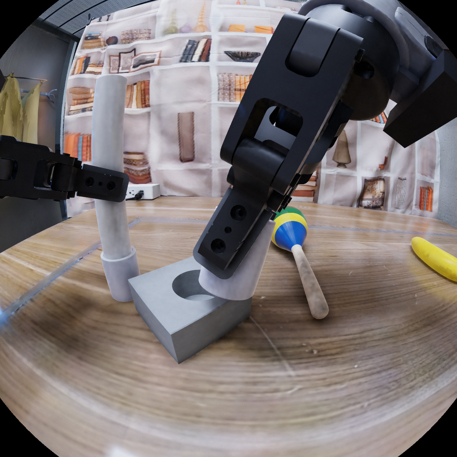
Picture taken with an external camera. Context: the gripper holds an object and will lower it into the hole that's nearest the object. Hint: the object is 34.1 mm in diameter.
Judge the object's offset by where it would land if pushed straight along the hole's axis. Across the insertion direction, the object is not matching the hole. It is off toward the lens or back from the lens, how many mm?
Toward the lens, 24 mm.
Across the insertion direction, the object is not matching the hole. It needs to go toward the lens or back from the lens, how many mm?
Back from the lens, 24 mm.
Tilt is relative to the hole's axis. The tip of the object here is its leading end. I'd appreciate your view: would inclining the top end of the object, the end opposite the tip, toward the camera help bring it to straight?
Yes
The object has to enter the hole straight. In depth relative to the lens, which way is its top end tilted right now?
Away from the lens
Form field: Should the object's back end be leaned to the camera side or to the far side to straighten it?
The back end should be leaned 9.1° to the camera side.
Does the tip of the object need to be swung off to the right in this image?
Yes.
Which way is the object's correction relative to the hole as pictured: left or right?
Left
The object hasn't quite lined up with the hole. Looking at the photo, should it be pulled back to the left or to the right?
It should be pulled back to the left.
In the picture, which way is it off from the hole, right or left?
right
